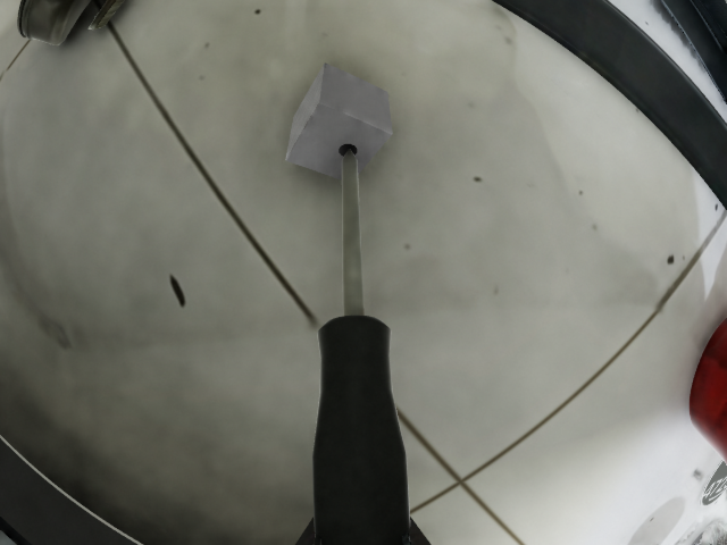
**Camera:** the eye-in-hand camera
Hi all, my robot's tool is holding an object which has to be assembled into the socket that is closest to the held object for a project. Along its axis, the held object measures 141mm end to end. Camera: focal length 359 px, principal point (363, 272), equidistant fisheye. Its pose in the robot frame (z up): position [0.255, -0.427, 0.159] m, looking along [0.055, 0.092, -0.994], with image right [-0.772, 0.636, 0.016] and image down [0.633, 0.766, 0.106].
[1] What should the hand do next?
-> Swing the object's rear end 2 deg farther from the camera, pivoting on its leading end. Move the object 1.9 mm farther from the camera. Then slide it straight in.

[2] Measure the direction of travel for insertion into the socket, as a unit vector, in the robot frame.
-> [-0.52, -0.64, -0.57]

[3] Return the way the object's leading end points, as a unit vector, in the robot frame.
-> [-0.49, -0.64, -0.60]
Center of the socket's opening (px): (348, 150)
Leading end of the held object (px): (349, 150)
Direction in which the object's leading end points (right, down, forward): [-0.04, -0.86, 0.51]
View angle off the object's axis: 40 deg
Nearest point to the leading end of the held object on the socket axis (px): (347, 154)
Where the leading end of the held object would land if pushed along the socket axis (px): (349, 146)
